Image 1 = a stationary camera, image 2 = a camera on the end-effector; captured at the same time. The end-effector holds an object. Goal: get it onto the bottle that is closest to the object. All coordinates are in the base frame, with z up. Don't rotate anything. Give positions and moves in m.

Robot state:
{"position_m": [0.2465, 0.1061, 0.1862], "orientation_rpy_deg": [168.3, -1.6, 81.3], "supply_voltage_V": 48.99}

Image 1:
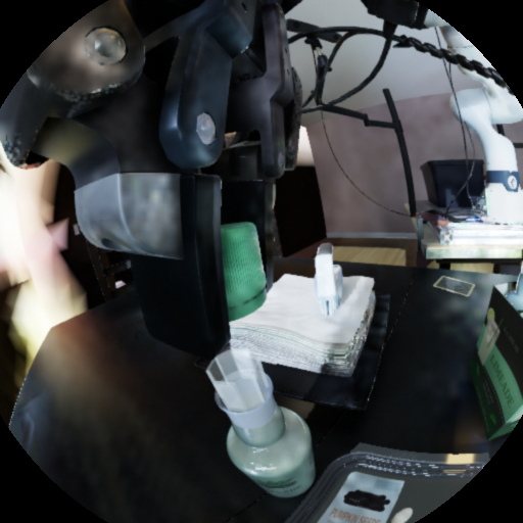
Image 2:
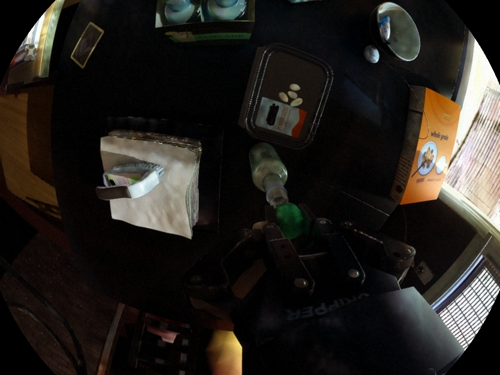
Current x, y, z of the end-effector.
[0.2465, 0.1061, 0.1862]

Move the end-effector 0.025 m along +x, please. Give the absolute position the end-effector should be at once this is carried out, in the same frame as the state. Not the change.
[0.2715, 0.1061, 0.1862]
